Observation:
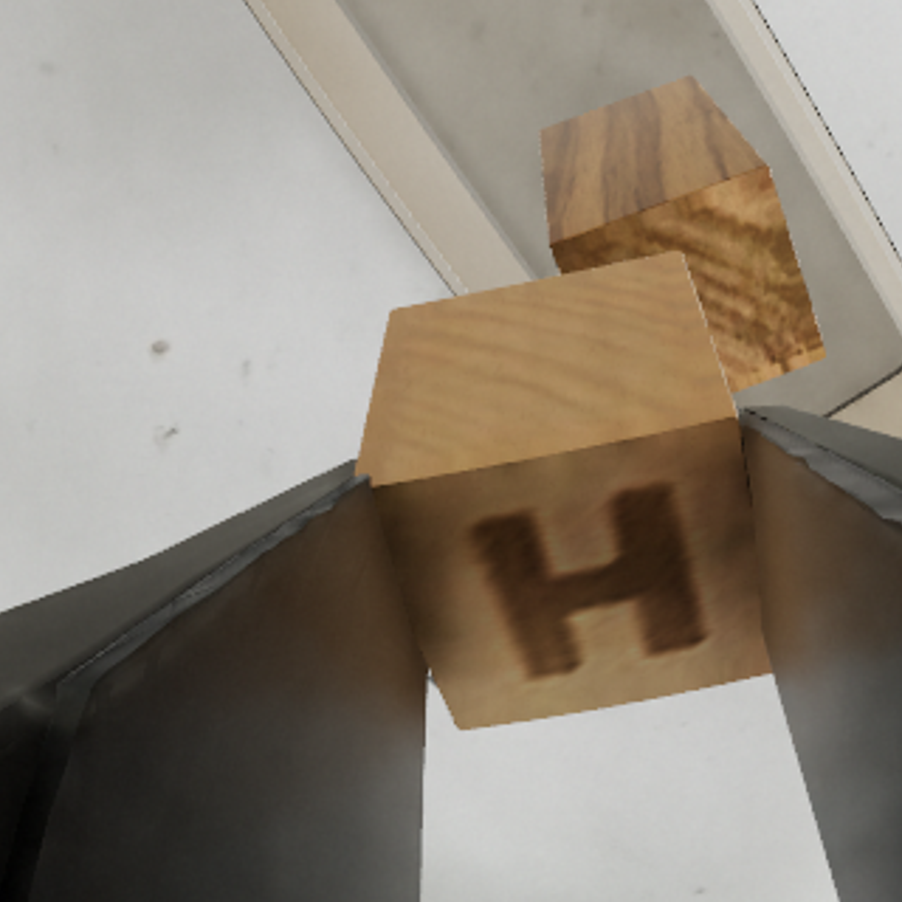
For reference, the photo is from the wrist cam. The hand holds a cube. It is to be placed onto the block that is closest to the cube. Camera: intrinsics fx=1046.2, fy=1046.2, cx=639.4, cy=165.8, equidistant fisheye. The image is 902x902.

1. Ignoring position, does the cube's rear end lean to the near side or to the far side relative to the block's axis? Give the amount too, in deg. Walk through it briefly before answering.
Leading end at [564, 401]
20 mm back along its center line: [575, 523]
If it were straight, that would be at [576, 511]
The difference has a component of 12.1 px to the far side
At about 9.26 px/mm, that's 12.1 / 9.26 = 1.3 mm
Its rear end leans asin(1.3 / 20) = 4° that way, so its leading end points to the near side
=> Far side, 4°
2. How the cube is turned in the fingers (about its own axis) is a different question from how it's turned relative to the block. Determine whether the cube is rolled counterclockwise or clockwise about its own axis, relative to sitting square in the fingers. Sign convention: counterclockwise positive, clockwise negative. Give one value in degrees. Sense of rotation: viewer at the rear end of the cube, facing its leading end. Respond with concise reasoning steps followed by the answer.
Across its leading end, its midline runs from [428, 427] to [704, 372]
Square in the fingers, that would run from [425, 416] to [705, 384]
So it's rolled about 6° counterclockwise
=> 6
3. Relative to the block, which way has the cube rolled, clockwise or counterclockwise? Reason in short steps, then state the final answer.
Across its leading end, its midline runs from [428, 427] to [704, 372]
Matched to the block, that would run from [435, 443] to [699, 355]
So it's rolled about 8° clockwise
=> Clockwise
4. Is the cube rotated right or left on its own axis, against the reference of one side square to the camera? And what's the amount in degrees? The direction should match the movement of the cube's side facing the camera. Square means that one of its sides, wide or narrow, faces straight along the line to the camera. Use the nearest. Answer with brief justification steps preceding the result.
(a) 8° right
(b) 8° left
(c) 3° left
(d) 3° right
Across its leading end, its midline runs from [428, 427] to [704, 372]
Square to the camera, that would run from [424, 411] to [705, 389]
So it's rolled about 8° left
=> b
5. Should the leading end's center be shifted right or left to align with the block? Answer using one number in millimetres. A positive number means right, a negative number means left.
17.1
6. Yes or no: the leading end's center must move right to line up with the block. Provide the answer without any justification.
Yes
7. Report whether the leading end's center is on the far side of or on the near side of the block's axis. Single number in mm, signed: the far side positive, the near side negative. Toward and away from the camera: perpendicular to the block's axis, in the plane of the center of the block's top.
-4.9
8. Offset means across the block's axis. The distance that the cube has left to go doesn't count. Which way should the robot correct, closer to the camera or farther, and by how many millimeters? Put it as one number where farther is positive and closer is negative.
+4.9 mm
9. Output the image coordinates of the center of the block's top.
[694, 305]
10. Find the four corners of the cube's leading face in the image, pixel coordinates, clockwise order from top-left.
[388, 307], [681, 247], [723, 481], [465, 532]
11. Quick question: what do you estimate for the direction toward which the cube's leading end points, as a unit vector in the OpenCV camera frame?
[-0.11, -0.34, 0.93]
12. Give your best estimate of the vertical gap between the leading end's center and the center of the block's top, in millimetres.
25.5 mm
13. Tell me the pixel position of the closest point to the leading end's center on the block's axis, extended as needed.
[733, 401]
